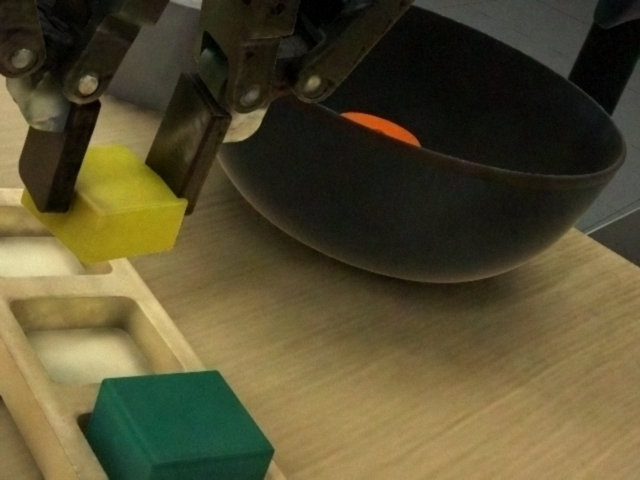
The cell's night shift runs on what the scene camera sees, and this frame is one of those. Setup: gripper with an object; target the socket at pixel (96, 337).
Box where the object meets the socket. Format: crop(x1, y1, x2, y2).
crop(0, 100, 300, 400)
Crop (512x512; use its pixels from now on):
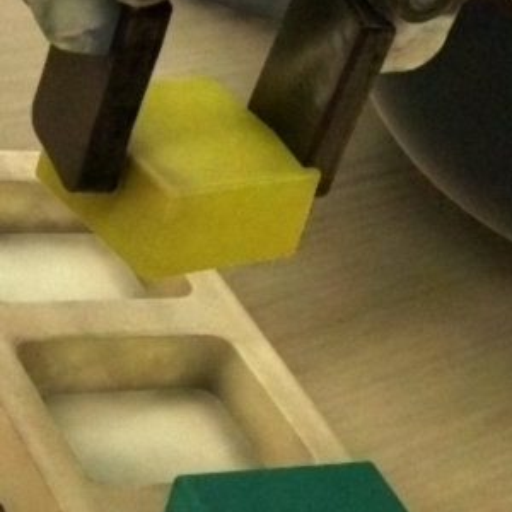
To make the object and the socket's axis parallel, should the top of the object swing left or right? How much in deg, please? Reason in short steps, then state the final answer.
Leading end at [164, 216]
10 mm back along its center line: [180, 165]
If it were straight, that would be at [179, 165]
The difference has a component of 1.4 px right
At about 6.22 px/mm, that's 1.4 / 6.22 = 0.2 mm
Its top leans asin(0.2 / 10) = 1° that way, so its leading end points left
Final answer: 1 degree left
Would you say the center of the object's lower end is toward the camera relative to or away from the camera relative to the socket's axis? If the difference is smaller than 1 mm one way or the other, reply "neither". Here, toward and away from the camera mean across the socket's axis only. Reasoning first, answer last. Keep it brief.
Leading end at [164, 216], socket at [165, 405]
Gap along the axis ≈ 23.6 mm
Pushed straight in, it lands at [132, 334]
Its miss has a component of 60.2 px away from the camera
Scale that way ≈ 3.24 px/mm
Offset = 60.2 / 3.24 = 18.6 mm
Final answer: away
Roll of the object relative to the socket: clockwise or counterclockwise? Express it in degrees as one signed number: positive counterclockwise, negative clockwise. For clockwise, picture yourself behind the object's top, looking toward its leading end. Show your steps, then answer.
Across its leading end, its midline runs from [85, 228] to [238, 205]
Matched to the socket, that would run from [74, 215] to [249, 218]
So it's rolled about 14° counterclockwise
Final answer: 14
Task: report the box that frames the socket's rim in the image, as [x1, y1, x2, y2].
[8, 333, 323, 488]
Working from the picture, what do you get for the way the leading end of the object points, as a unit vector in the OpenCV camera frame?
[-0.34, 0.83, 0.45]
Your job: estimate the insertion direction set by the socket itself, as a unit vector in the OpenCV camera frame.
[-0.31, 0.84, 0.44]
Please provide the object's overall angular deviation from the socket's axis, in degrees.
2
